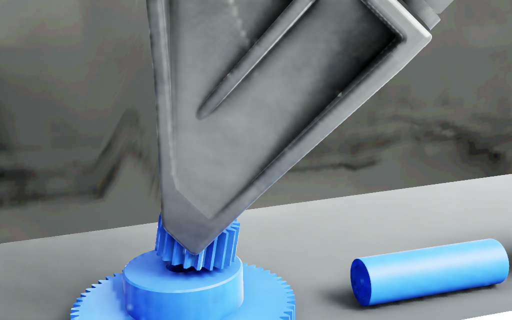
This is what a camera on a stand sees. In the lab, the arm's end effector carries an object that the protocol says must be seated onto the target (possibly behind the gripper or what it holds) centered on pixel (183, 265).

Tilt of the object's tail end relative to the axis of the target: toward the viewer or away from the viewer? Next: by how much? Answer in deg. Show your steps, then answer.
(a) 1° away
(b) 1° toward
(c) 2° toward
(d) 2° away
Bottom at x=195, y=253
10 mm back along its center line: x=200, y=219
If it were straight, that would be at x=193, y=219
The difference has a component of 0.3 px toward the viewer
At about 1.15 px/mm, that's 0.3 / 1.15 = 0.3 mm
Its tail end leans asin(0.3 / 10) = 2° that way, so its bottom points away from the viewer
So: c
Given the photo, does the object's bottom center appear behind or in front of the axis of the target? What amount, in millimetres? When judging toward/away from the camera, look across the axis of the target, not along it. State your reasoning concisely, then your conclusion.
Bottom at x=195, y=253, target at x=183, y=265
Gap along the axis ≈ 3.9 mm
Pushed straight on, it lands at x=195, y=266
Its miss has a component of 1.6 px toward the viewer
Scale that way ≈ 1.37 px/mm
Offset = 1.6 / 1.37 = 1.2 mm
So: in front, 1.2 mm
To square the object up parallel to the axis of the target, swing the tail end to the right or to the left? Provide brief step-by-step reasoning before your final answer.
Bottom at x=195, y=253
10 mm back along its center line: x=200, y=219
If it were straight, that would be at x=193, y=219
The difference has a component of 6.3 px to the right
At about 3.65 px/mm, that's 6.3 / 3.65 = 1.7 mm
Its tail end leans asin(1.7 / 10) = 10° that way, so its bottom points to the left
So: left
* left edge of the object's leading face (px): x=154, y=249
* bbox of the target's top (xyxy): [122, 244, 242, 291]
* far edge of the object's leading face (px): x=194, y=238
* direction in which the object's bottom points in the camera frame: [-0.16, 0.96, 0.23]
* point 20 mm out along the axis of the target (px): x=179, y=197
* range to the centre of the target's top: 18.4 cm
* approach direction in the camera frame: [0.02, 0.97, 0.23]
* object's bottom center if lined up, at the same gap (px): x=182, y=252
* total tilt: 10°
